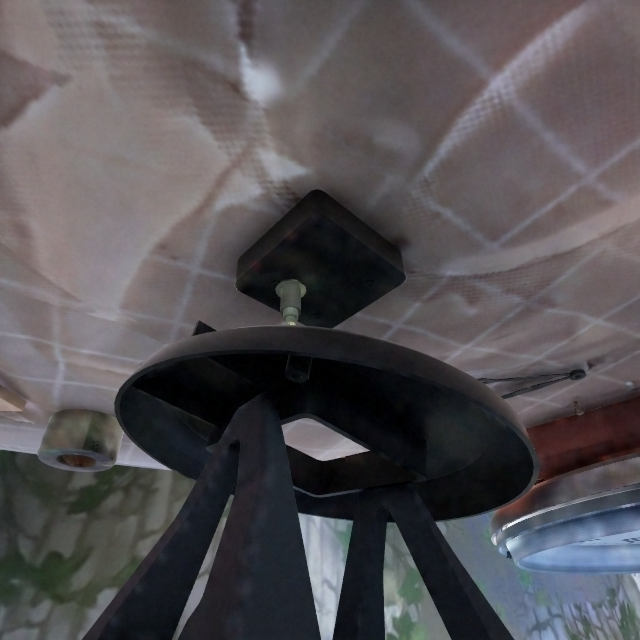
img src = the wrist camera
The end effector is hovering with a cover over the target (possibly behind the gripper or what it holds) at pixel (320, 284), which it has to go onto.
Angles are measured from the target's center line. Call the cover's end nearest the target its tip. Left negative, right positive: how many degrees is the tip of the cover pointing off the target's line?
10.3°
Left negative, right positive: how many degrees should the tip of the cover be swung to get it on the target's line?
-10.3°
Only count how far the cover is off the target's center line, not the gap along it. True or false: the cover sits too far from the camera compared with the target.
True
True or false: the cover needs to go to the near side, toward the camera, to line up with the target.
True
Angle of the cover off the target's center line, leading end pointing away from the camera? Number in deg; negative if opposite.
1.2
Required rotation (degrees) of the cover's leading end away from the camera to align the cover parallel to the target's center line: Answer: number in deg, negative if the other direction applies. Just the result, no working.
-1.2
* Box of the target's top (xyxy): [229, 211, 412, 337]
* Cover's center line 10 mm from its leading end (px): (313, 451)
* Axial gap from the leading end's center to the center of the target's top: 42.7 mm
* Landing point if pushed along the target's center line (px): (314, 322)
